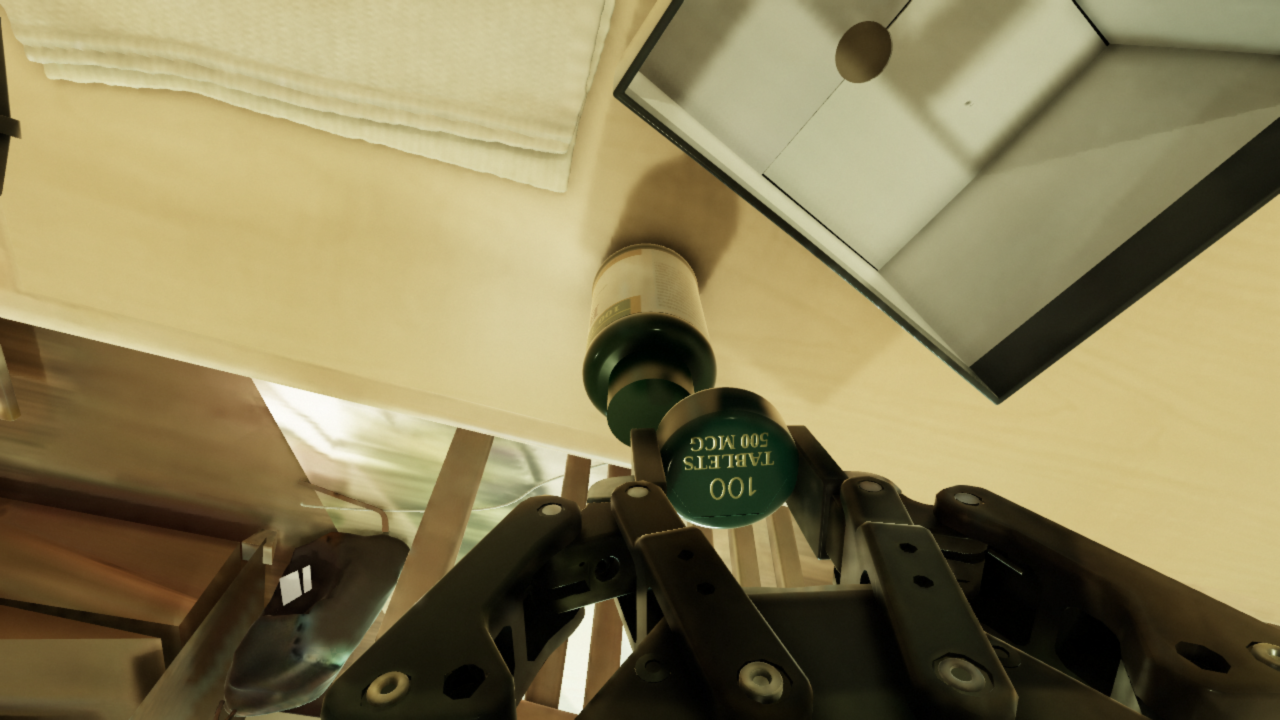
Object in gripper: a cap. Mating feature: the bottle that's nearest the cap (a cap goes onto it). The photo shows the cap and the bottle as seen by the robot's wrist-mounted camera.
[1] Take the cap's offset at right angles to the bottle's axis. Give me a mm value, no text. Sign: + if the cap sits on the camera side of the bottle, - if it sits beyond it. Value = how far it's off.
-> 4.8
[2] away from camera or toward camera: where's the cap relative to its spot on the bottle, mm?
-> toward camera, 4.8 mm
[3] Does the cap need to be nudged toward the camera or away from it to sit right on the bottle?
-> Away from it
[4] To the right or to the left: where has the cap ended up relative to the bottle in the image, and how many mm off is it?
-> To the right, 20.0 mm
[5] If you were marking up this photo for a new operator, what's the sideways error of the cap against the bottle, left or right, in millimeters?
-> Right, 20.0 mm
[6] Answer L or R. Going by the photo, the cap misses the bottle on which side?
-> R
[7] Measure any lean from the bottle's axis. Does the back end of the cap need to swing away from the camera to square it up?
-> Yes
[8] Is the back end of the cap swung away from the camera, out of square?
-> No
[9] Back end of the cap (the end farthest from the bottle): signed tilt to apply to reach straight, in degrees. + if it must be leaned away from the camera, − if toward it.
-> 5.4°
